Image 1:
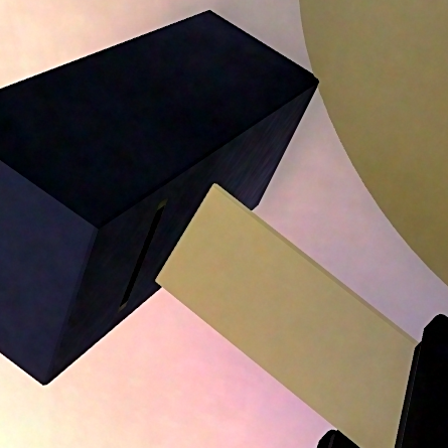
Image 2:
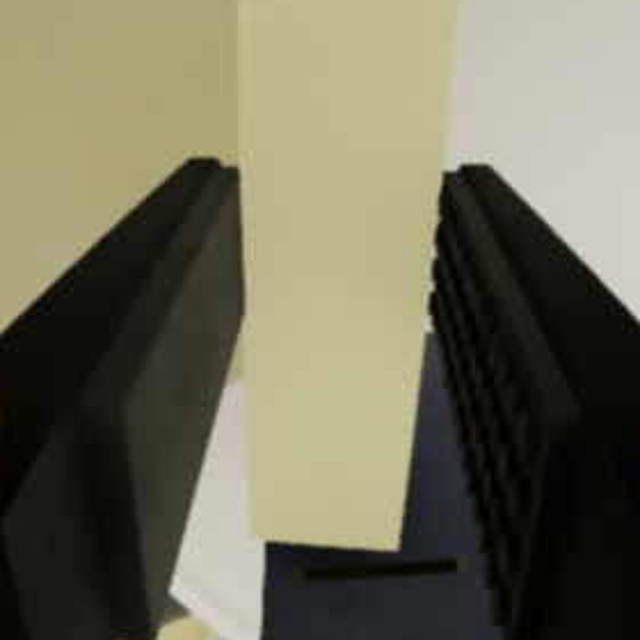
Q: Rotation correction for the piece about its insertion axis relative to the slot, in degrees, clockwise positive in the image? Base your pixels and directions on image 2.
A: -6
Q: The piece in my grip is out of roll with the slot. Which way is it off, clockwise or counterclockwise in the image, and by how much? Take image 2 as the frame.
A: Clockwise, by 6°.
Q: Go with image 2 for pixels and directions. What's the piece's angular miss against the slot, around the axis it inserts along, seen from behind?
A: 6 degrees clockwise
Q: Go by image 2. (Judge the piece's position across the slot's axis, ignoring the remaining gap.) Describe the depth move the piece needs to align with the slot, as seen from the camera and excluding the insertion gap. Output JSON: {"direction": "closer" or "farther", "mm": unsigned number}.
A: {"direction": "closer", "mm": 2}
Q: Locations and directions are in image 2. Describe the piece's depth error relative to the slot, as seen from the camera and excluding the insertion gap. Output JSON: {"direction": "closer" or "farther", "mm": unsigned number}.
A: {"direction": "farther", "mm": 2}
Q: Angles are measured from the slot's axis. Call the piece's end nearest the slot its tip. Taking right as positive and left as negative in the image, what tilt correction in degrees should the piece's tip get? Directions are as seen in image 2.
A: 5°
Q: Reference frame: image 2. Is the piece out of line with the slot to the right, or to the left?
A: left
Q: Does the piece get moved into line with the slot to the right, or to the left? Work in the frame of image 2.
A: right
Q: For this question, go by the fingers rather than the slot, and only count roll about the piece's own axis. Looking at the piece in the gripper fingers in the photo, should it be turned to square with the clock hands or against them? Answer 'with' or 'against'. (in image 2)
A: against
